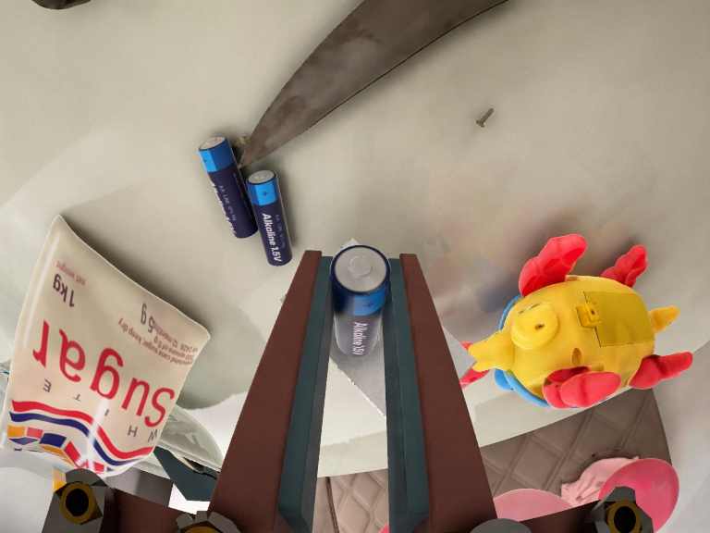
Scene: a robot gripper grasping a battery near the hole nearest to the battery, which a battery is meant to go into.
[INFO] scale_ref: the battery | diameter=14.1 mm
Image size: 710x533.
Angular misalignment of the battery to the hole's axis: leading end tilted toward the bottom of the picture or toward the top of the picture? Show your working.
Leading end at (356, 338)
50 mm back along its center line: (360, 265)
If it were straight, that would be at (356, 302)
The difference has a component of 37.8 px toward the top of the picture
At about 4.36 px/mm, that's 37.8 / 4.36 = 8.7 mm
Its tail end leans asin(8.7 / 50) = 10° that way, so its leading end points toward the bottom of the picture
=> Down
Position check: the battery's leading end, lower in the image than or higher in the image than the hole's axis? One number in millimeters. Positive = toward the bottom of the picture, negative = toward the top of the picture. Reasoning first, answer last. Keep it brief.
Leading end at (356, 338), hole at (358, 326)
Gap along the axis ≈ 3.2 mm
Pushed straight in, it lands at (356, 340)
Its miss has a component of 14.0 px toward the bottom of the picture
Scale that way ≈ 2.67 px/mm
Offset = 14.0 / 2.67 = 5.2 mm
=> 5.2
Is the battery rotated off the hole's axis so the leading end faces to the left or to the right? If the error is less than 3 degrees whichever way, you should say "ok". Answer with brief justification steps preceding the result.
Leading end at (356, 338)
50 mm back along its center line: (360, 265)
If it were straight, that would be at (356, 302)
The difference has a component of 4.0 px to the right
At about 4.59 px/mm, that's 4.0 / 4.59 = 0.9 mm
Its tail end leans asin(0.9 / 50) = 1° that way, so its leading end points to the left
=> ok
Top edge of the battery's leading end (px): (356, 320)
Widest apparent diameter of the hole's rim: 50 px
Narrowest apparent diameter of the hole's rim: 49 px
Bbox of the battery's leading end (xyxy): [336, 320, 375, 357]
